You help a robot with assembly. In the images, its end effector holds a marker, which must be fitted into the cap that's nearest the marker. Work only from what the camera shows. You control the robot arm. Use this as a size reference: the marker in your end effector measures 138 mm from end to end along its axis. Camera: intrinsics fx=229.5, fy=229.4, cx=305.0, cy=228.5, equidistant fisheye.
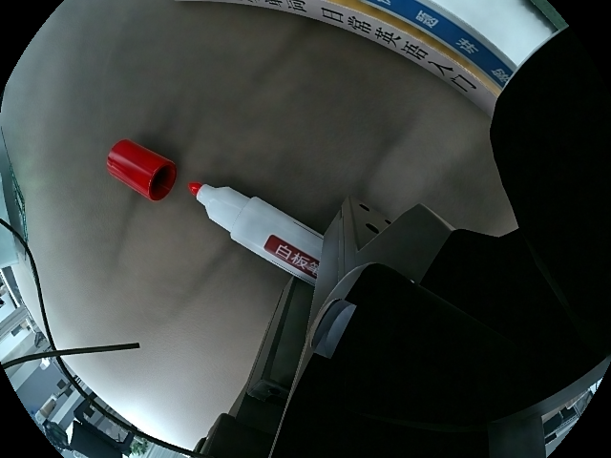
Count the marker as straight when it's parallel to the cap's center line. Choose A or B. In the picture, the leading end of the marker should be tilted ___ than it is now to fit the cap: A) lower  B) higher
A

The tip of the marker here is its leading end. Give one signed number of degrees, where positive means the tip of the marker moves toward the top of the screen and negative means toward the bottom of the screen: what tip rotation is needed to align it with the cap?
-4

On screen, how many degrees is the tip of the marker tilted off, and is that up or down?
4°, up

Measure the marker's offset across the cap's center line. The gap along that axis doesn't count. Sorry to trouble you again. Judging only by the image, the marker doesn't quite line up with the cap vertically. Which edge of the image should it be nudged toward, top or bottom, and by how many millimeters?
Bottom, 3.8 mm
